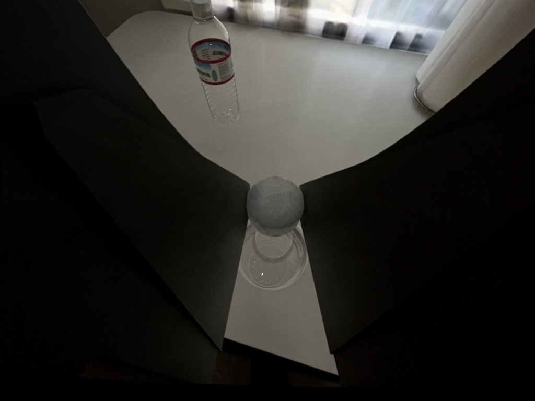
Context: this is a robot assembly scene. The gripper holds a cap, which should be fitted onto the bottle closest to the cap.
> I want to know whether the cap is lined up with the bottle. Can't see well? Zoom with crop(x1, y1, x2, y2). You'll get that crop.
crop(200, 170, 330, 300)
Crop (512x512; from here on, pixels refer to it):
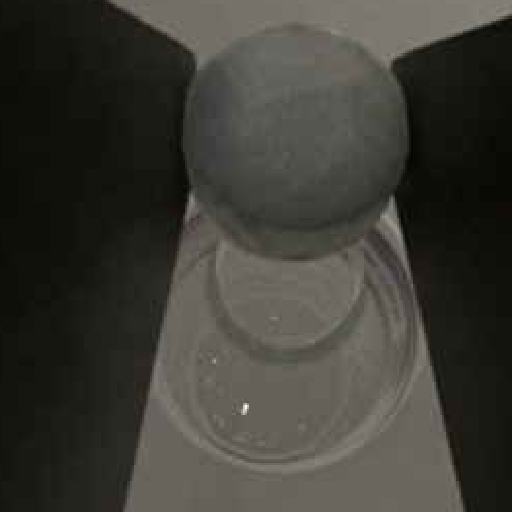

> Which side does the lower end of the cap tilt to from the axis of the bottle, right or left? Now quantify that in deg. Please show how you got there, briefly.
Lower end at [291, 161]
10 mm back along its center line: [294, 133]
If it were straight, that would be at [295, 132]
The difference has a component of 0.9 px left
At about 7.96 px/mm, that's 0.9 / 7.96 = 0.1 mm
Its top leans asin(0.1 / 10) = 1° that way, so its lower end points right
So: Right, 1°

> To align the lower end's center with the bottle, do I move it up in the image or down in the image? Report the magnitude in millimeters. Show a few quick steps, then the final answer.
Lower end at [291, 161], bottle at [286, 278]
Gap along the axis ≈ 38.3 mm
Pushed straight on, it lands at [281, 236]
Its miss has a component of 42.4 px up in the image
Scale that way ≈ 5.39 px/mm
Offset = 42.4 / 5.39 = 7.9 mm
So: Down, 7.9 mm

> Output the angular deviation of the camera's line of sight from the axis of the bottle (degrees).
12°

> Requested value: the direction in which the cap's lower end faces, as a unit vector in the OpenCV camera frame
[-0.01, 0.40, 0.92]

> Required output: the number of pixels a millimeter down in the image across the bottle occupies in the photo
5.5

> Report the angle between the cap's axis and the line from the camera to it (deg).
21°

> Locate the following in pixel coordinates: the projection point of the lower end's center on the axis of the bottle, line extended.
[299, 216]
